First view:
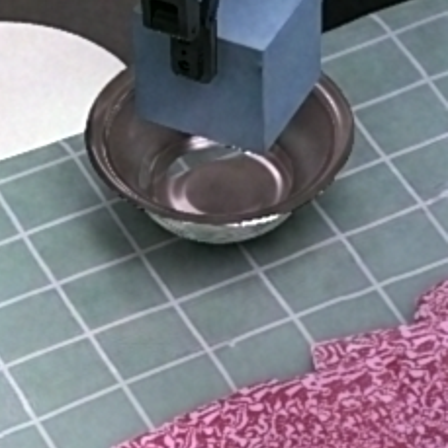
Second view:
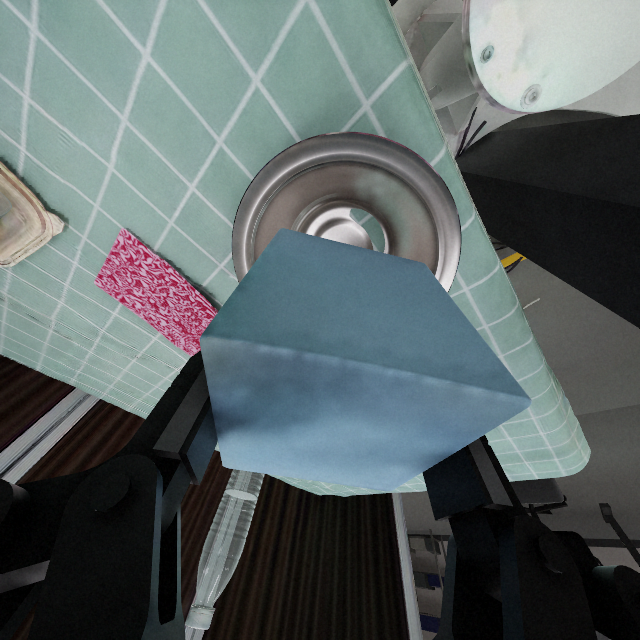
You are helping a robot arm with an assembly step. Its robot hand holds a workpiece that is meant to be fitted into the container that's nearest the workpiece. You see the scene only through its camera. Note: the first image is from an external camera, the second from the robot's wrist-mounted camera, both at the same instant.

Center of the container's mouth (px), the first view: [218, 130]
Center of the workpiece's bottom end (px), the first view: [228, 96]
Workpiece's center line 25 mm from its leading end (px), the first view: [228, 58]
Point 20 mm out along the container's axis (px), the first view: [218, 102]
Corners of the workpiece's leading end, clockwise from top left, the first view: [195, 37], [322, 75], [263, 158], [134, 117]
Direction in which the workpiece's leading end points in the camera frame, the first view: [0.08, 0.72, 0.69]
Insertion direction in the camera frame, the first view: [0.10, 0.68, 0.72]
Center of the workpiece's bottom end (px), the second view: [335, 308]
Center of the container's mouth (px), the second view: [339, 277]
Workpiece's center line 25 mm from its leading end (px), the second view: [334, 340]
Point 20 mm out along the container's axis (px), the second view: [337, 294]
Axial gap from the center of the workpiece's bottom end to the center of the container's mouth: 25.8 mm
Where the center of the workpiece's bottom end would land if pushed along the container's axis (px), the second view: [337, 285]
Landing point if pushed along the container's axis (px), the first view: [229, 133]

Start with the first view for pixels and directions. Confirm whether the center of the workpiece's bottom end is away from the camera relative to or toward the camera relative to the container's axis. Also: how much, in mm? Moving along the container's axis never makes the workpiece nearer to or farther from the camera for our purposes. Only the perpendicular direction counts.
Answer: Toward, 2.0 mm

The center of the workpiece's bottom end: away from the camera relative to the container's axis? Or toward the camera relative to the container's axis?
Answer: Toward

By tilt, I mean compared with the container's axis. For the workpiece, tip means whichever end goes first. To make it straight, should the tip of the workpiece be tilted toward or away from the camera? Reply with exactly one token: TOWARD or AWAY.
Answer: AWAY

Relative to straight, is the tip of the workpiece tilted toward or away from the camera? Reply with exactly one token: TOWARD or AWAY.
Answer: TOWARD
